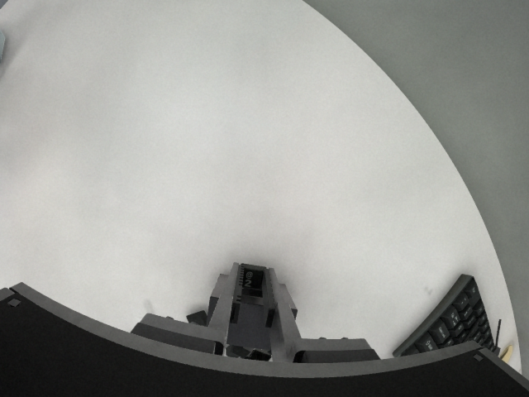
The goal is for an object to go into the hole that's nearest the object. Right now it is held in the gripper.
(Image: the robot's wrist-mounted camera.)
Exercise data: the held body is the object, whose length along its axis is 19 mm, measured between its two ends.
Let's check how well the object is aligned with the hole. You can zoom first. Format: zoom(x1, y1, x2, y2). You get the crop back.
zoom(200, 230, 300, 330)
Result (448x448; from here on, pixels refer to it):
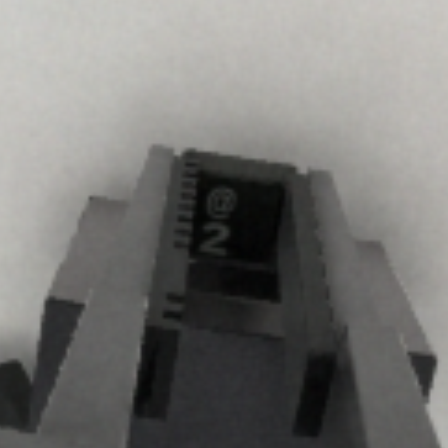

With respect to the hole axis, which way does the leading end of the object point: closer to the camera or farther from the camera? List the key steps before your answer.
If it were straight, the object would be seen about 71° from end-on
It's seen about 67° from end-on
Its rear end leans 71 - 67 = 4° closer to the camera, so its leading end points farther from the camera
=> farther

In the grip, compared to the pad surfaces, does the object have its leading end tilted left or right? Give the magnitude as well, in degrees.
0°

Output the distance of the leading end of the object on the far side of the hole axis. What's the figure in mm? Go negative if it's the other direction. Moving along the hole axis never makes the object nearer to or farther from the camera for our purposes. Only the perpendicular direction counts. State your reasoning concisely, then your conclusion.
Leading end at [222, 268], hole at [244, 279]
Gap along the axis ≈ 1.2 mm
Pushed straight in, it lands at [221, 275]
Its miss has a component of 0.3 px closer to the camera
Scale that way ≈ 2.09 px/mm
Offset = 0.3 / 2.09 = 0.1 mm
=> -0.1
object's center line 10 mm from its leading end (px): [232, 210]
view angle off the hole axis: 70°
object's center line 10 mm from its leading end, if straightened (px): [233, 209]
